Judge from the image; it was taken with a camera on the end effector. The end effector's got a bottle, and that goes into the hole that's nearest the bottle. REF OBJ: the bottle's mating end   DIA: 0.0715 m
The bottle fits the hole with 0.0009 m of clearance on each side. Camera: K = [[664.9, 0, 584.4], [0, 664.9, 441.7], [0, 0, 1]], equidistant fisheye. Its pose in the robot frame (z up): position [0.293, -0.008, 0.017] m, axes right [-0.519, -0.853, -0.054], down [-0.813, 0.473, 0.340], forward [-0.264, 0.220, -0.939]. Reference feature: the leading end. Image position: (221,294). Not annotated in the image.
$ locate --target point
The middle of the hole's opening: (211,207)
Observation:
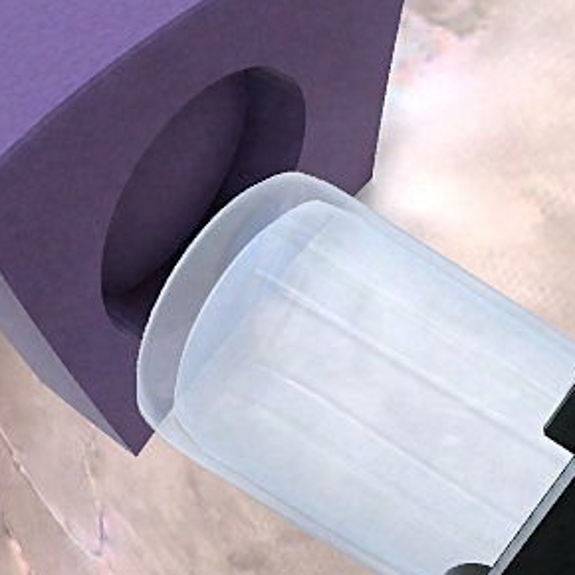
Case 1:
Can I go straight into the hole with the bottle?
Not yet. Swing the bottle's rear end 4.2° to the near side, pivoting on its leading end. Shift the bottle 16.2 mm toward the top of the picture and 3.0 mm to the near side. Then guide it straight in.
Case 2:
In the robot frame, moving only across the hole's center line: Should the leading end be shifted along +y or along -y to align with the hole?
-y
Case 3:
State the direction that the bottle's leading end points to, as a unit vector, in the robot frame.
[0.91, 0.41, 0.06]
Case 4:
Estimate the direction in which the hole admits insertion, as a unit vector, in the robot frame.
[0.90, 0.44, 0.00]
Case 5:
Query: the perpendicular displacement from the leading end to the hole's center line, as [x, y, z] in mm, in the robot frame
[7.2, -14.5, -3.1]
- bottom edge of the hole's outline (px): (134,340)
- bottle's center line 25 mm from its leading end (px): (303,348)
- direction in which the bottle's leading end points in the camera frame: [-0.82, -0.53, -0.21]
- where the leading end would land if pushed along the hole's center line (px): (181,268)
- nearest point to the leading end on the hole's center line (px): (253,233)
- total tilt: 4.3°
